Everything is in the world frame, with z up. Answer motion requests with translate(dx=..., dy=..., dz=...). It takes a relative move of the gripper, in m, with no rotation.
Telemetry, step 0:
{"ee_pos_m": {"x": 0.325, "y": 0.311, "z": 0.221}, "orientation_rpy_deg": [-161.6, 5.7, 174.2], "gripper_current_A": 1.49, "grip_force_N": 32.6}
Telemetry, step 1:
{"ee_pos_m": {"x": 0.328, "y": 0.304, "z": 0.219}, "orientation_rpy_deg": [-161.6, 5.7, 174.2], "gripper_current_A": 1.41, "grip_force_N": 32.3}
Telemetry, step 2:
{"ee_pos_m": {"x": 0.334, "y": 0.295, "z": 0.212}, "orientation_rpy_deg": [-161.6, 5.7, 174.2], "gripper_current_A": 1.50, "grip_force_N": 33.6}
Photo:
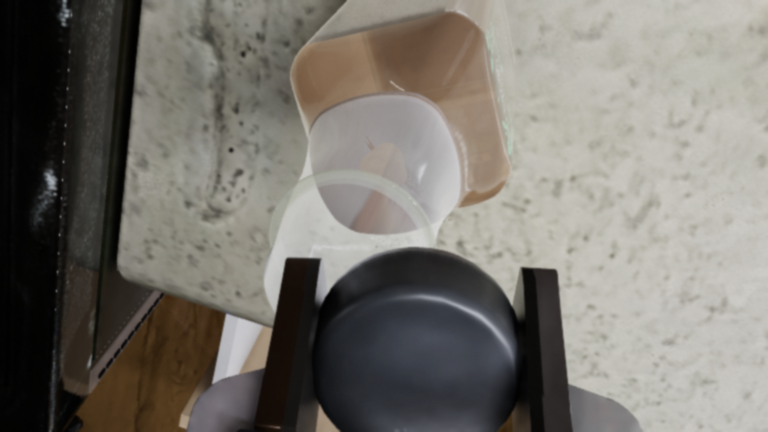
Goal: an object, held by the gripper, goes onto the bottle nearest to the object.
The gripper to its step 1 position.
translate(dx=-0.006, dy=0.009, dz=0.007)
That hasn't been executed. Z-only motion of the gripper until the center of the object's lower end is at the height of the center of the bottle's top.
translate(dx=0.000, dy=0.000, dz=-0.005)
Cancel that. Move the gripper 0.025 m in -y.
translate(dx=0.000, dy=-0.025, dz=0.000)
